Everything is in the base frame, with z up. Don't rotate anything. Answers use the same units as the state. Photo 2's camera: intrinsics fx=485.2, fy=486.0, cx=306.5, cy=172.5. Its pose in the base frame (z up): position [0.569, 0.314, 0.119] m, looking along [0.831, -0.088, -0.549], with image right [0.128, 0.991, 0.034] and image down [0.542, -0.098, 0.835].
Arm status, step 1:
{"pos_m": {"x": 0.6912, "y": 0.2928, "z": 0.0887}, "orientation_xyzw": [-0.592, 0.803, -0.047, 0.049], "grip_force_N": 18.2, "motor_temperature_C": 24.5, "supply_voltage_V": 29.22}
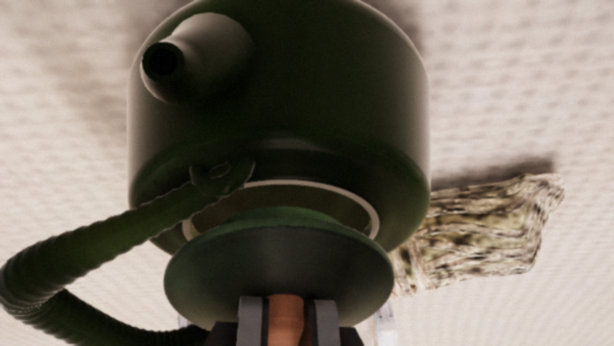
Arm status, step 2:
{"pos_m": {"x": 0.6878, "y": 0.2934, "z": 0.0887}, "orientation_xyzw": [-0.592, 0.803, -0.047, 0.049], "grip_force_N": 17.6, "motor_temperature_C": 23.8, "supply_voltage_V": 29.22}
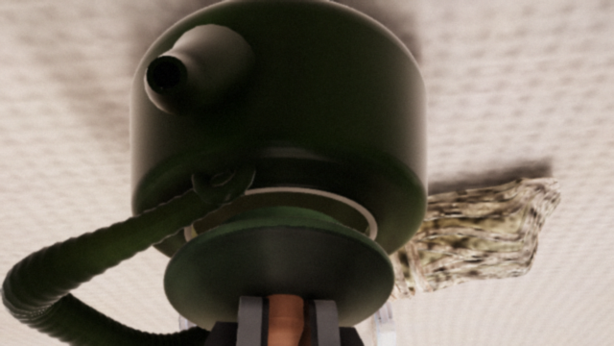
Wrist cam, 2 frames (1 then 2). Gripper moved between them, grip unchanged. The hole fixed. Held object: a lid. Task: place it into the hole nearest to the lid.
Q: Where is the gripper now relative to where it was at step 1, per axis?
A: {"x": -0.0034, "y": 0.0006, "z": 0.0000}
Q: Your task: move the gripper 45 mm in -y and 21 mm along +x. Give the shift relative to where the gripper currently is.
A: {"x": 0.0210, "y": -0.0450, "z": 0.0000}
